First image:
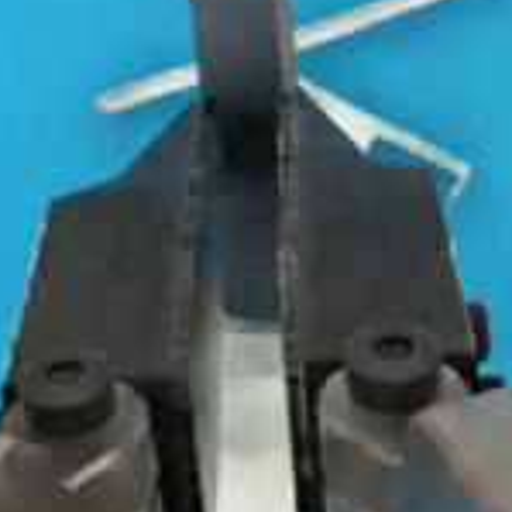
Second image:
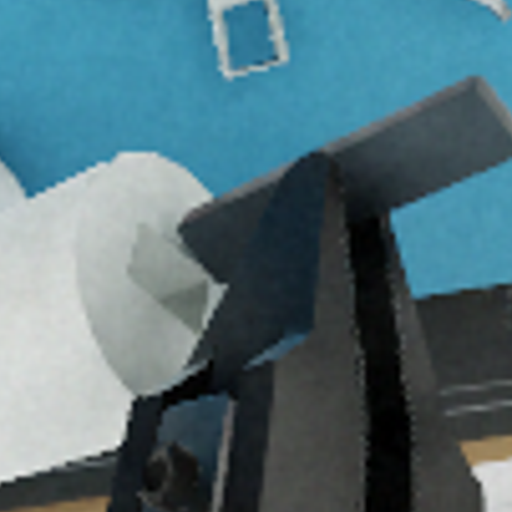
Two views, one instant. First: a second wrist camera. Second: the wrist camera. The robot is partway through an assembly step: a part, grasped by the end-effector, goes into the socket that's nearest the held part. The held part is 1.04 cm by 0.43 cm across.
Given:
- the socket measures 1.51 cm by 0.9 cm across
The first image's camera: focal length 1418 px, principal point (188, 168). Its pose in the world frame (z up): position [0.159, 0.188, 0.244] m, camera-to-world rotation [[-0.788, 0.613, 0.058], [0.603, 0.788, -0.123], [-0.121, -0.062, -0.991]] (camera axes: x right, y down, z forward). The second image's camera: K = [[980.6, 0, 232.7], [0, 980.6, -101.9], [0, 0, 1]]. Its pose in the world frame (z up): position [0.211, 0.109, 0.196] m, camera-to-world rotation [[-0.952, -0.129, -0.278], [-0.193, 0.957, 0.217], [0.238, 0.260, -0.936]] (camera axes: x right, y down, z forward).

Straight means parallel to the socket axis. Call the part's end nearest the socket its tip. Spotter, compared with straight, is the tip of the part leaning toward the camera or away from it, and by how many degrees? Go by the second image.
Away from the camera, 3°
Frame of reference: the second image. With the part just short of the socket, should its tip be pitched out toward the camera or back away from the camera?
Out toward the camera
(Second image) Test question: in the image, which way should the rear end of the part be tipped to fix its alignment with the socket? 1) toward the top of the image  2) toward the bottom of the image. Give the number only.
2
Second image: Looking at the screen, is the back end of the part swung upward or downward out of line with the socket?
upward
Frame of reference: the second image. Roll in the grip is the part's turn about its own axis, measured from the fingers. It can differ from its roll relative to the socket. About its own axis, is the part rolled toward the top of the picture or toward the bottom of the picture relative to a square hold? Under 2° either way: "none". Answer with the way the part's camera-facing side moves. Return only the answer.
Up
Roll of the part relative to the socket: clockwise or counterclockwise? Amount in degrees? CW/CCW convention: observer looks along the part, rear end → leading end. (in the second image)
Clockwise, 19°
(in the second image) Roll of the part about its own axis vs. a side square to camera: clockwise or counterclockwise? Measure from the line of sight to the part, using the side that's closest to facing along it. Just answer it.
Counterclockwise
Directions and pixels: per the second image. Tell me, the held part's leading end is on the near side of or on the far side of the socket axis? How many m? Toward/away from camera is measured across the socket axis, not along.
Far side, 0.0051 m
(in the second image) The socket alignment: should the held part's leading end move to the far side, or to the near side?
Near side
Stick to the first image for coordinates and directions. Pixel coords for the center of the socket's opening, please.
(249, 355)
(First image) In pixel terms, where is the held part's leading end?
(270, 314)
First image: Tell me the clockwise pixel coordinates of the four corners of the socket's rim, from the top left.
(187, 333), (317, 335), (315, 379), (178, 376)
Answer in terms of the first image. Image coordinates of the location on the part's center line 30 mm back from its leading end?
(246, 73)
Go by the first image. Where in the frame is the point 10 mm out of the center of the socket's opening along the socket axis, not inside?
(246, 278)
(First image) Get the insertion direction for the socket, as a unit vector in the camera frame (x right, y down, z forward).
[0.05, 0.91, 0.42]
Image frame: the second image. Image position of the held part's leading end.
(200, 249)
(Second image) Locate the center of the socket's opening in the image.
(170, 277)
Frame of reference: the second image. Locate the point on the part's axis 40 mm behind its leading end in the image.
(435, 141)
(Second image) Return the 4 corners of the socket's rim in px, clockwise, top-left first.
(141, 218), (211, 279), (200, 337), (125, 275)
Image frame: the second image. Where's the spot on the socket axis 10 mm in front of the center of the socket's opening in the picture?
(226, 255)
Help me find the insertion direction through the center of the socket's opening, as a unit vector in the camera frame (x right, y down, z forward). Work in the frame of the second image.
[-0.76, 0.47, 0.45]
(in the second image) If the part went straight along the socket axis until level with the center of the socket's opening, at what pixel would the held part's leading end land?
(187, 254)
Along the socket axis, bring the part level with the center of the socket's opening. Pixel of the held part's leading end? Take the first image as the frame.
(270, 332)
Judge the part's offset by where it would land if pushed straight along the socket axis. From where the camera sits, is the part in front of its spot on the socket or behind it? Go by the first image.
behind
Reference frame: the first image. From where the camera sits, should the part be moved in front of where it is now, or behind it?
in front
